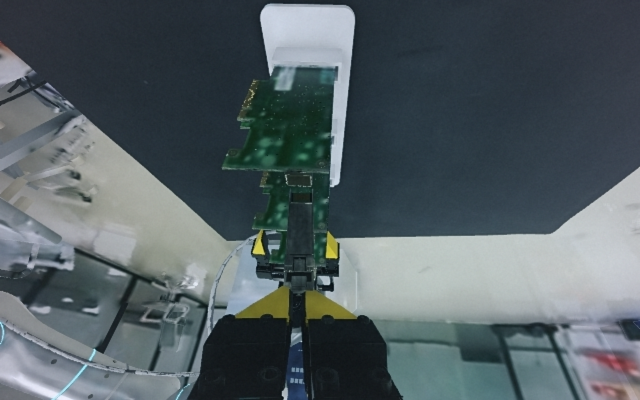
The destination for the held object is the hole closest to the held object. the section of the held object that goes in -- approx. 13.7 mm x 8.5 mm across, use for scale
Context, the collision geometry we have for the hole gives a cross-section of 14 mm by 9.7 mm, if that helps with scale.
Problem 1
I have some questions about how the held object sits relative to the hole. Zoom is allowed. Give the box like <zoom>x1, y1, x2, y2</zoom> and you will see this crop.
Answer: <zoom>250, 140, 380, 270</zoom>
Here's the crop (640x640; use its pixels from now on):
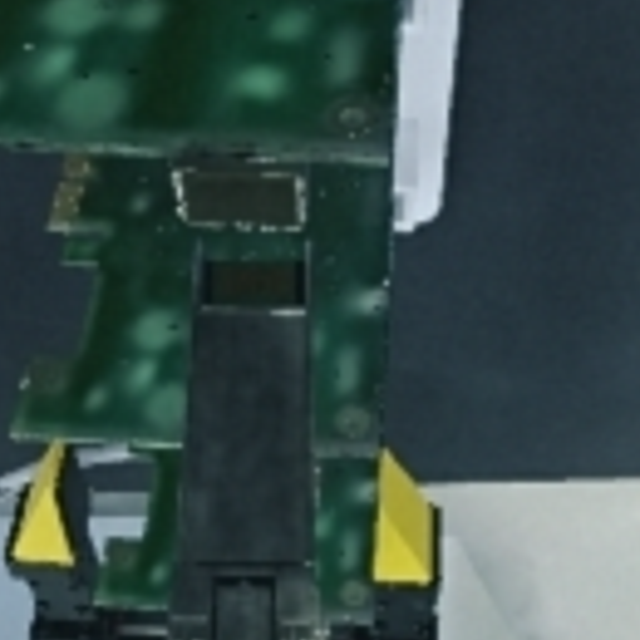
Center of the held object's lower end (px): (255,254)
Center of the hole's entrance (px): (240,199)
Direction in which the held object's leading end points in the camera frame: [-0.02, -0.83, 0.56]
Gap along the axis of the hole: 8 mm
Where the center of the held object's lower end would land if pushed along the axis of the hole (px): (262,202)
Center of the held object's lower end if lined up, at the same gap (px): (232,252)
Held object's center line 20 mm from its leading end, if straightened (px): (235,403)
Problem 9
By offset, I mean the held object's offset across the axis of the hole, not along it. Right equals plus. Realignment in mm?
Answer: -3 mm
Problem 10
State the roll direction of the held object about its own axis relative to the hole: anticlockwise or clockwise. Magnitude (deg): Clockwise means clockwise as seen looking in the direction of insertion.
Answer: 3° clockwise
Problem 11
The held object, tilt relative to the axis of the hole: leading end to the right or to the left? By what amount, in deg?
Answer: 5° left
